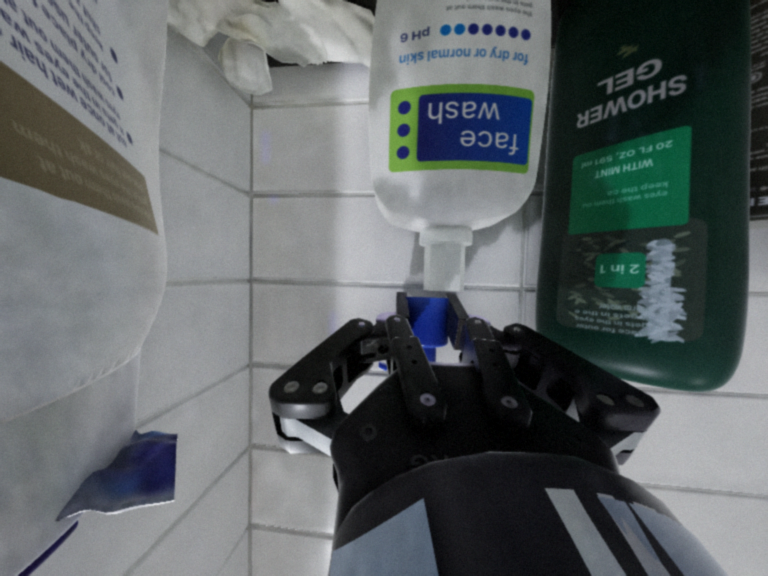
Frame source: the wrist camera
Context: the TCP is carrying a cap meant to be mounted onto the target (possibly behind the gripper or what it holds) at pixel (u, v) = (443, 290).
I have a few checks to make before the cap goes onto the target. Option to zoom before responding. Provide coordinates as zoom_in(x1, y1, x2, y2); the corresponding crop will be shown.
zoom_in(330, 250, 470, 390)
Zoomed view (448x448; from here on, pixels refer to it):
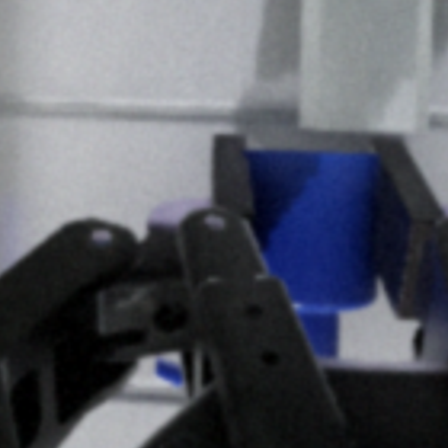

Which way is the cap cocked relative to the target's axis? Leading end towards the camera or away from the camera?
Away

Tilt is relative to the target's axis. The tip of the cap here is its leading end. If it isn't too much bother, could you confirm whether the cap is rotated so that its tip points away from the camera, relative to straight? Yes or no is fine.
Yes
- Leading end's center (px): (308, 151)
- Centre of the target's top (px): (362, 129)
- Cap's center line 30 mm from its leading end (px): (305, 293)
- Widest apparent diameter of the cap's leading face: 143 px
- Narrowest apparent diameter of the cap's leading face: 2 px
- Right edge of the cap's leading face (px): (383, 153)
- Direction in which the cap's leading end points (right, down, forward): [0.03, -1.00, 0.04]
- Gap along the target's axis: 5 mm
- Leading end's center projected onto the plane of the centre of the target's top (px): (309, 126)
